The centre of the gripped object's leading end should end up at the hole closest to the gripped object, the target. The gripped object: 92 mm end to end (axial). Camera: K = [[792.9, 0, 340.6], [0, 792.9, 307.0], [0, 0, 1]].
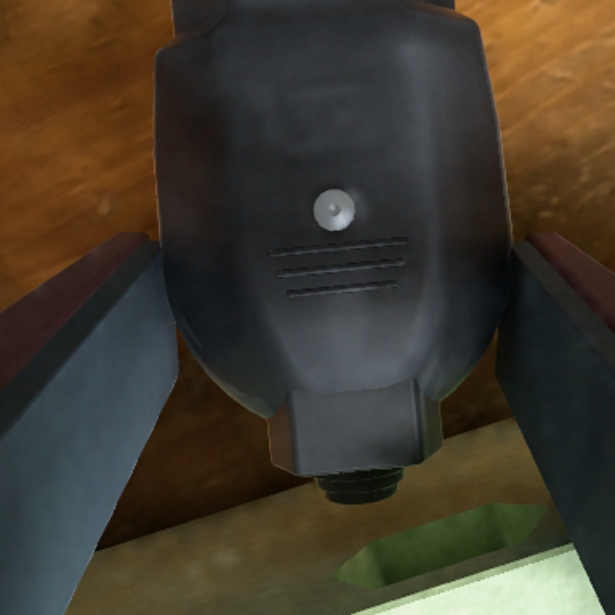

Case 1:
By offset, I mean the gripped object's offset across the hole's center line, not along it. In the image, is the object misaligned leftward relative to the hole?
Yes
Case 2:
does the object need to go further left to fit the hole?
no
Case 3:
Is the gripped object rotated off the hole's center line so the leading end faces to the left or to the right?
Left
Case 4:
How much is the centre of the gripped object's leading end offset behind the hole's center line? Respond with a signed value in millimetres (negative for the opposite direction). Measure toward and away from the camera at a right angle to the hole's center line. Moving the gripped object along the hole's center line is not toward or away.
+11.2
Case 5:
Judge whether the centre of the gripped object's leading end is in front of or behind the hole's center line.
Behind
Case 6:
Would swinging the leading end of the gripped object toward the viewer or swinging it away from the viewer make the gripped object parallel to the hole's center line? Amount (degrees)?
Toward, 6°
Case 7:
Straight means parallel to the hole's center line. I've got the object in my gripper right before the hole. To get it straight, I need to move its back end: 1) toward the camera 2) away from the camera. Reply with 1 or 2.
2
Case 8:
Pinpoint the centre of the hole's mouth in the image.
(439, 541)
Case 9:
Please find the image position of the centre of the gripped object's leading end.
(361, 494)
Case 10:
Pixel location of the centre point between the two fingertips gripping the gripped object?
(337, 306)
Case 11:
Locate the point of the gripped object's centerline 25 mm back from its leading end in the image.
(342, 304)
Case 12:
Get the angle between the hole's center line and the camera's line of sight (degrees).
75°
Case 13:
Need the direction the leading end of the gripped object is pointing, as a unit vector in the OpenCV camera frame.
[0.10, 0.99, 0.05]
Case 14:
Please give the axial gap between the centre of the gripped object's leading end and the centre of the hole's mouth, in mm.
6.0 mm
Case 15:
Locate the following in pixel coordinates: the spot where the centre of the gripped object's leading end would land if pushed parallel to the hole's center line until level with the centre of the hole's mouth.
(375, 538)
